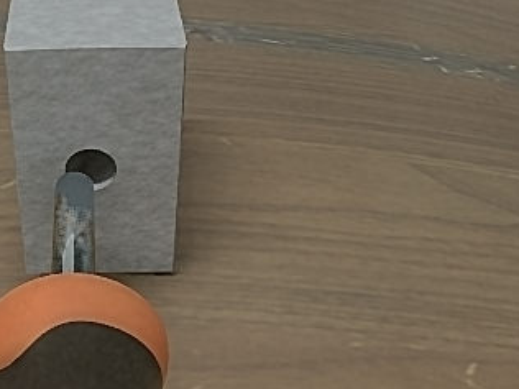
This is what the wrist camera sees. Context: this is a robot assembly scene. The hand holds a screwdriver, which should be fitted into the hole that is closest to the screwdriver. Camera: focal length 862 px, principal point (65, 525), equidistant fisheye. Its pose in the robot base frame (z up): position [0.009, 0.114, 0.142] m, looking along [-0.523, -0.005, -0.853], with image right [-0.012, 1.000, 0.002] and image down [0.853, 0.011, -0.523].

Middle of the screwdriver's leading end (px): (74, 187)
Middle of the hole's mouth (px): (90, 169)
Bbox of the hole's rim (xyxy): [64, 149, 116, 190]
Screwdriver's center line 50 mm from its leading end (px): (72, 345)
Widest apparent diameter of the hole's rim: 52 px
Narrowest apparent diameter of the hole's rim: 41 px
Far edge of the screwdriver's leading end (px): (74, 203)
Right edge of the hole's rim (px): (116, 170)
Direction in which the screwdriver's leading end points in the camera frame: [0.01, -0.82, 0.57]
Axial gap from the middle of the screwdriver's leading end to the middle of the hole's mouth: 6.4 mm
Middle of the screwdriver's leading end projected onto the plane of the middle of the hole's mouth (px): (74, 170)
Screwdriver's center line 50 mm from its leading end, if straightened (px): (73, 356)

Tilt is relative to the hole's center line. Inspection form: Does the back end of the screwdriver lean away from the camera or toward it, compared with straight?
The back end leans 3.1° toward the camera.

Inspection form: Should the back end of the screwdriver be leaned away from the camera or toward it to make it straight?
The back end should be leaned 3.1° away from the camera.

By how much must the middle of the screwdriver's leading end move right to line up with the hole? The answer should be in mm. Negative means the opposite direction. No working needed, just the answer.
+3.5

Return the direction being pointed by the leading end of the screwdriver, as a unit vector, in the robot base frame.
[-1.00, 0.00, -0.05]

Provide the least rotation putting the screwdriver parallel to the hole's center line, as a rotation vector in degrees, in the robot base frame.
[0, 3, 0]

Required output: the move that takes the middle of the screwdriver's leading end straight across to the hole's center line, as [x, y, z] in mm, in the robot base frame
[0.0, 3.5, 0.2]

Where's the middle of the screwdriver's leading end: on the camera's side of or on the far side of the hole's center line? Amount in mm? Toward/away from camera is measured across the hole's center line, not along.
Far side, 0.2 mm

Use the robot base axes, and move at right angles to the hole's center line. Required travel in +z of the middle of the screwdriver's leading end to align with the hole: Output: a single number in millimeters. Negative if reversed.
+0.2
